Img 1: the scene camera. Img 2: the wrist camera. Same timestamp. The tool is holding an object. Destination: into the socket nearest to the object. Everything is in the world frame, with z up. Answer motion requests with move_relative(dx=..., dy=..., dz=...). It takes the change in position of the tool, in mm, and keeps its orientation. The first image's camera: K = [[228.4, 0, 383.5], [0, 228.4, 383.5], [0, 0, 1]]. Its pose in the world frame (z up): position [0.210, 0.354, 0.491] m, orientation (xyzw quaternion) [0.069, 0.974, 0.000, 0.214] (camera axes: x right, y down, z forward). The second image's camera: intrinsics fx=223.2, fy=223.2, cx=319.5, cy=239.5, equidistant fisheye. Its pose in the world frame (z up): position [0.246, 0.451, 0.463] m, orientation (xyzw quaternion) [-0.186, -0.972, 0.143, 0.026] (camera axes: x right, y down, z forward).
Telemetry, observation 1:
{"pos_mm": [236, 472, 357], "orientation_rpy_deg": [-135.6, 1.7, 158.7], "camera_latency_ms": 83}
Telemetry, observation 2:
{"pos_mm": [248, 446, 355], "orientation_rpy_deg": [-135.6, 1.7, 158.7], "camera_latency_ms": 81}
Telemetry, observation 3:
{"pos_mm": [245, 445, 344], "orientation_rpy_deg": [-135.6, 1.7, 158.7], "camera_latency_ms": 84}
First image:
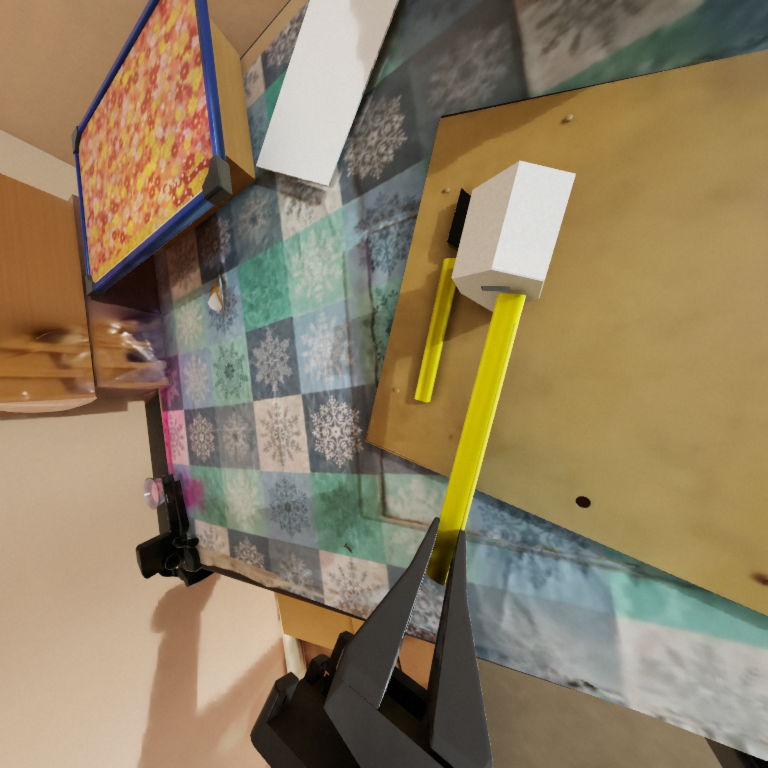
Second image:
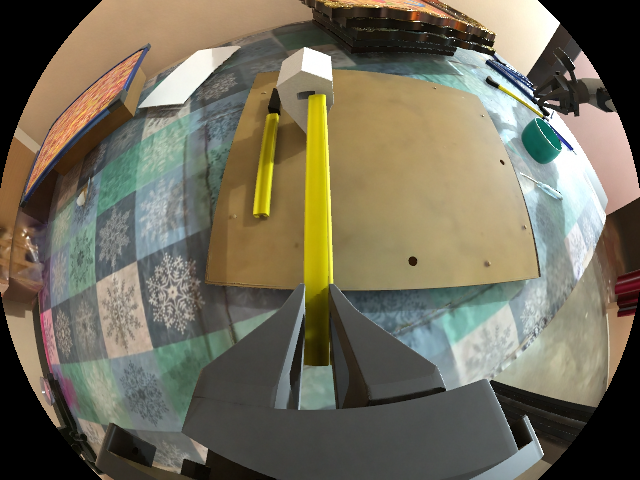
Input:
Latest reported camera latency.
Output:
84 ms

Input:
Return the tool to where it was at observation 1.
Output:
move_relative(dx=-9, dy=27, dz=13)
